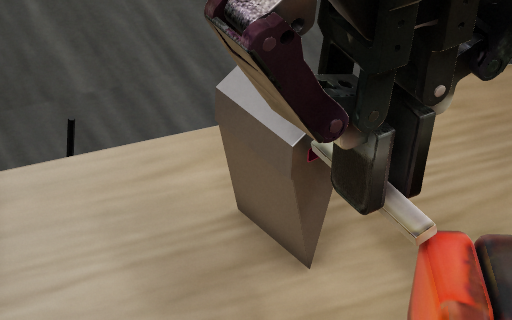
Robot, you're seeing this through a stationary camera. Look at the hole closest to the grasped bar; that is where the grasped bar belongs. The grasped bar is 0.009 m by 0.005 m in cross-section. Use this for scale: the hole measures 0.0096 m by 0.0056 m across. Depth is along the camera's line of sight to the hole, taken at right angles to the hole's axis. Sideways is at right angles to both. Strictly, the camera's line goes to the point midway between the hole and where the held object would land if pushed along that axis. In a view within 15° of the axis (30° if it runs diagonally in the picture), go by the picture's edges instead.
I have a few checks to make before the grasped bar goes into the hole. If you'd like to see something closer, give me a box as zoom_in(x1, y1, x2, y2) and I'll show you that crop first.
zoom_in(280, 90, 380, 190)
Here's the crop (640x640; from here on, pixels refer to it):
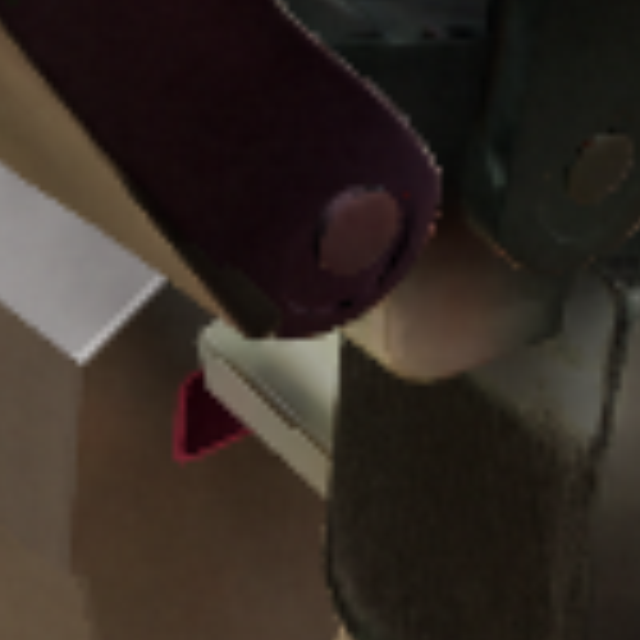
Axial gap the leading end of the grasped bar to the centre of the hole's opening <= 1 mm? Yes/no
yes
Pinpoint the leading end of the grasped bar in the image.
(263, 320)
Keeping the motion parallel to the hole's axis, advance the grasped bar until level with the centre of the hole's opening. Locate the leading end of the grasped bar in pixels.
(258, 316)
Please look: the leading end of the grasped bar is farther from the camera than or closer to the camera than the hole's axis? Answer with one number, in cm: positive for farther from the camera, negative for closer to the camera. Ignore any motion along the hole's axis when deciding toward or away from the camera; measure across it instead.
-0.36
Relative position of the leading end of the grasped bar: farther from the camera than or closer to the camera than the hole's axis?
closer
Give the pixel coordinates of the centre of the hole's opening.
(251, 389)
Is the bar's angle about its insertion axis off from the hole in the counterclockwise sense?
Yes.
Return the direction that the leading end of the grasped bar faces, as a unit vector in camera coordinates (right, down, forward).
[-0.56, -0.54, 0.63]
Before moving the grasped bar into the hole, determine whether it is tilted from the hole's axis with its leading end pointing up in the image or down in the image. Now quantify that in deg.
up, 4°
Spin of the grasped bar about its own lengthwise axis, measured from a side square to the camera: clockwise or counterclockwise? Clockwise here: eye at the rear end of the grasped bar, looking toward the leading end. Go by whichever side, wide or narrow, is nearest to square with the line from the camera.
clockwise
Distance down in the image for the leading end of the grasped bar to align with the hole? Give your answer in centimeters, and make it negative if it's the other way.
0.34
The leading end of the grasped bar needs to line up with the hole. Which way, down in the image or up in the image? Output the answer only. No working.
down
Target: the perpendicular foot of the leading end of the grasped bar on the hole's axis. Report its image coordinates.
(256, 393)
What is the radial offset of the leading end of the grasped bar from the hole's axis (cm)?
0.50 cm
